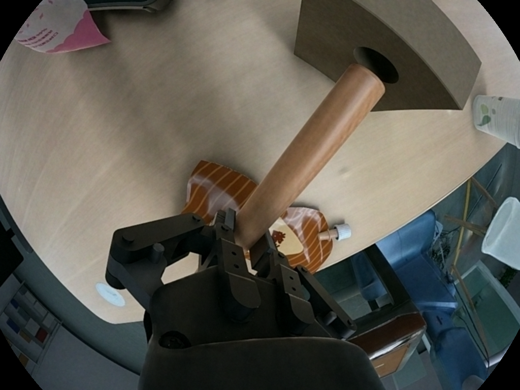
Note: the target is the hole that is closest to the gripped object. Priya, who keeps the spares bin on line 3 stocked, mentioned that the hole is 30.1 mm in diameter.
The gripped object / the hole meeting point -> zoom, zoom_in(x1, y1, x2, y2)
zoom_in(220, 10, 440, 230)
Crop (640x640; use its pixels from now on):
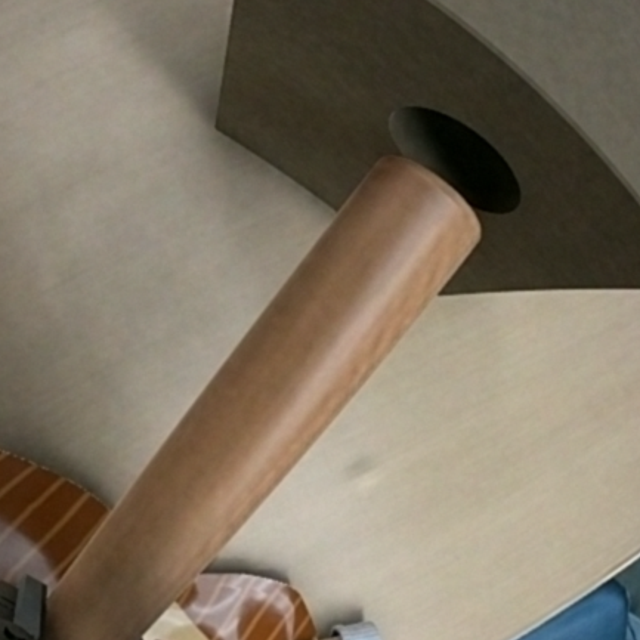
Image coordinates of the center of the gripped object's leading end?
(434, 192)
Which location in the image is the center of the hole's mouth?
(453, 161)
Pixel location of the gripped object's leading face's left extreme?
(384, 154)
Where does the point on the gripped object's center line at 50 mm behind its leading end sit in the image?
(287, 379)
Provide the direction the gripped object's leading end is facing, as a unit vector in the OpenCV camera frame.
[0.54, -0.69, -0.48]
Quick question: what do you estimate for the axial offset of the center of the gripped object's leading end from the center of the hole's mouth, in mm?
8.0 mm
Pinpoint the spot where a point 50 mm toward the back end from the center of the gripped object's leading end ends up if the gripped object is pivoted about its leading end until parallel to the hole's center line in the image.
(295, 387)
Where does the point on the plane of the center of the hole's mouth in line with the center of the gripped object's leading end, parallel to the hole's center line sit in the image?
(453, 165)
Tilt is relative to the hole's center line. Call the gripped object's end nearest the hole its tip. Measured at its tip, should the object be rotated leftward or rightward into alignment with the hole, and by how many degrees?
Leftward, 3°
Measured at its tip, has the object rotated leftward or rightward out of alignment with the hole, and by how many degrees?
Rightward, 3°
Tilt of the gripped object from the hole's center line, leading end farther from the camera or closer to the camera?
closer
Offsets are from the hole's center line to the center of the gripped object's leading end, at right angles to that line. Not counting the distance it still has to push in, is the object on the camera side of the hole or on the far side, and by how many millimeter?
On the far side, 1.8 mm.
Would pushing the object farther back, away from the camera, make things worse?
Yes
